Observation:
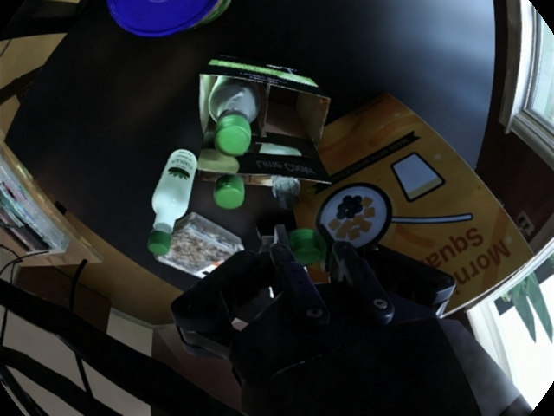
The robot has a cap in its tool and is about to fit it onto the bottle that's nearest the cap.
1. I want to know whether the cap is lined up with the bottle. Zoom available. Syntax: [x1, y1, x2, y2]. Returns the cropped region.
[250, 150, 360, 260]
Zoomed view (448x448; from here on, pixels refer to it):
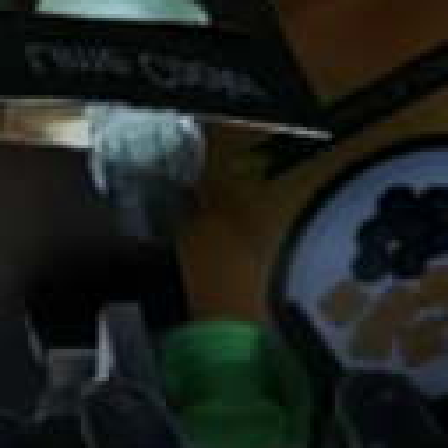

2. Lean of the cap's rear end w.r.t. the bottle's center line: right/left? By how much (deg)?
left, 1°

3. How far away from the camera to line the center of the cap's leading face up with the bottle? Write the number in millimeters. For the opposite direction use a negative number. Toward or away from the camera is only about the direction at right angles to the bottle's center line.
-3.2

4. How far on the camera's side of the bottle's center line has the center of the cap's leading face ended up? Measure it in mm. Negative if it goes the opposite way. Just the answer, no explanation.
-3.2

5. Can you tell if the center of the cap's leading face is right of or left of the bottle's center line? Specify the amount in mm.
right, 2.6 mm

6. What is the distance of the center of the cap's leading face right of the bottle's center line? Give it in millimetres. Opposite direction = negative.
+2.6

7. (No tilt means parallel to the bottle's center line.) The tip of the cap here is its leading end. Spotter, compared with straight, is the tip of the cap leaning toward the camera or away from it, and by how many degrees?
Away from the camera, 5°

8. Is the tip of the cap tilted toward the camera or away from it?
away

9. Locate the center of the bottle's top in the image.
(158, 209)

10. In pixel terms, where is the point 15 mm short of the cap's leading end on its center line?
(218, 428)

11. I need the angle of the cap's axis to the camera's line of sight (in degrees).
51°

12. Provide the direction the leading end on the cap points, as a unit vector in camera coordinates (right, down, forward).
[-0.08, -0.67, 0.74]

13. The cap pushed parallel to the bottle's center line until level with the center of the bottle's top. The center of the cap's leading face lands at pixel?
(172, 217)
